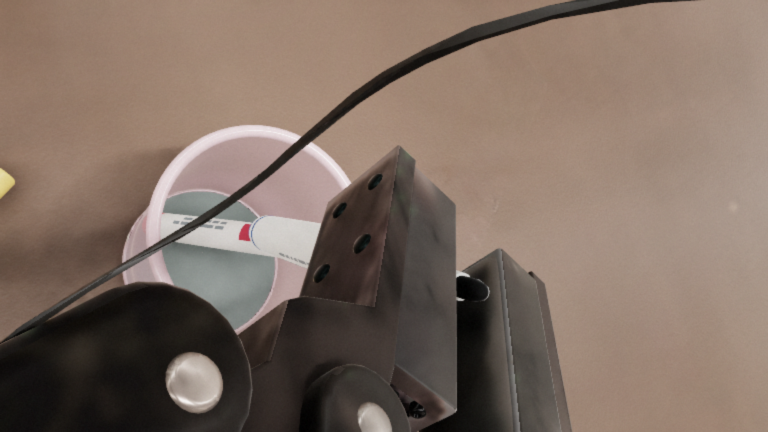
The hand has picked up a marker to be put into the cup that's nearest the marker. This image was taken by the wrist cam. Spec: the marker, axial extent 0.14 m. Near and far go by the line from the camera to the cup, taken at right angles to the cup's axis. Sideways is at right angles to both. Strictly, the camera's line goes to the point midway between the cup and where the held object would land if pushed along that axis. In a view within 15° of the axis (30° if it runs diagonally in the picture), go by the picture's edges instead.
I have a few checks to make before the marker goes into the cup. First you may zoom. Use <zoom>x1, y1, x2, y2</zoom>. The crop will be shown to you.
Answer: <zoom>40, 0, 420, 380</zoom>
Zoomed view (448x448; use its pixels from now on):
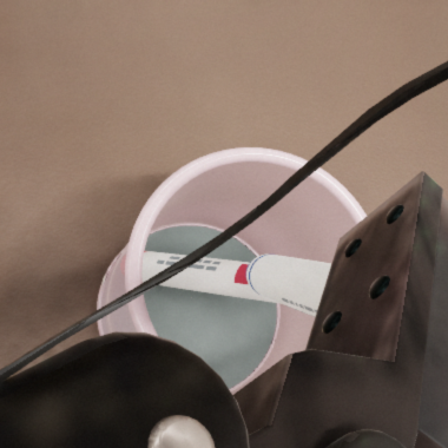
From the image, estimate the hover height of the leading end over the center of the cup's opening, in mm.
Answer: 1.4
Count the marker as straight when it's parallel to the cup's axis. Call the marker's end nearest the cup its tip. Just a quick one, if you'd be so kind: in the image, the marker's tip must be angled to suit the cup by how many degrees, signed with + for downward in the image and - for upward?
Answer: +11°
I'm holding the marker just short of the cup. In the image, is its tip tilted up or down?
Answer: Up
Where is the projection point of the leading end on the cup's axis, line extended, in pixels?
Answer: (272, 274)
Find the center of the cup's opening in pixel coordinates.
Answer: (270, 275)
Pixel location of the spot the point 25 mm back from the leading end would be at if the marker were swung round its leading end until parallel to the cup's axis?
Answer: (291, 259)
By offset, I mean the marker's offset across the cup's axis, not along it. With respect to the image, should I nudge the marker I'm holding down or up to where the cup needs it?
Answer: down
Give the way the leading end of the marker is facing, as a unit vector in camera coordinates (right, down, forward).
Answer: [-0.45, -0.05, 0.89]
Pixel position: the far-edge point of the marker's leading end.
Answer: (278, 266)
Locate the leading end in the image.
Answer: (263, 273)
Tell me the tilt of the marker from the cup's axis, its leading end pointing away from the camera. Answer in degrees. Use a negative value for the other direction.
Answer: 10
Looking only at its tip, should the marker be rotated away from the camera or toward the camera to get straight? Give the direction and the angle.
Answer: Toward the camera, 10°
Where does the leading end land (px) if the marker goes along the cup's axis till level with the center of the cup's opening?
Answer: (261, 274)
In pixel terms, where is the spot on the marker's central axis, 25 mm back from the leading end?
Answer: (285, 279)
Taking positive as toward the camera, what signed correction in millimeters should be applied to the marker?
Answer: -2.7 mm
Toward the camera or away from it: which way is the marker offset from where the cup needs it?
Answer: Toward
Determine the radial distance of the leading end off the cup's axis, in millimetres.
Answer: 3.2
